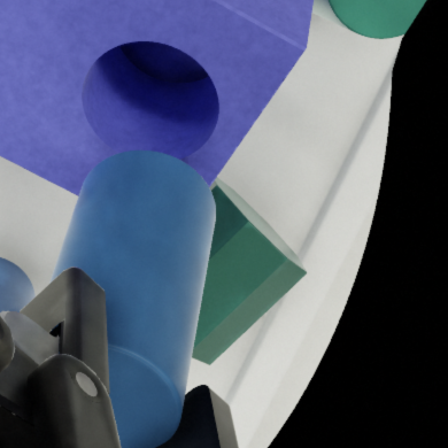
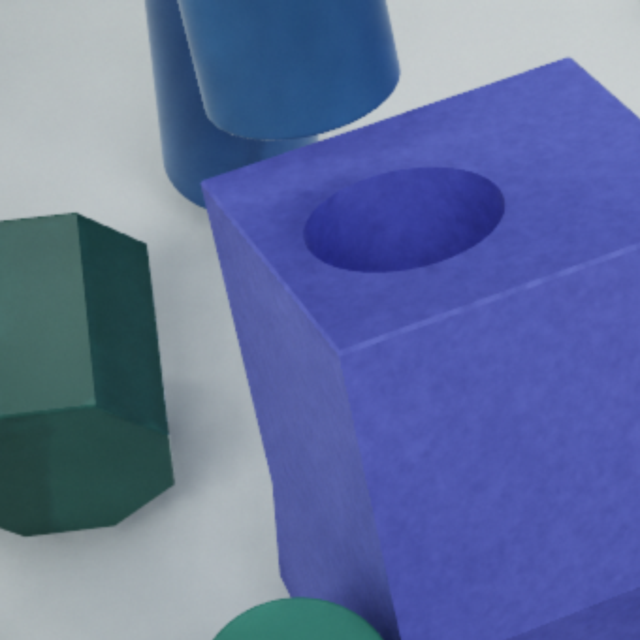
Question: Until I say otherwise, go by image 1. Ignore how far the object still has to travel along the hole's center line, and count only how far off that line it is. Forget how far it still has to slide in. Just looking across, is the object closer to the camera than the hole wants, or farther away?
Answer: farther away

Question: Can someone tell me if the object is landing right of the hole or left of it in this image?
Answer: It's landing right of it.
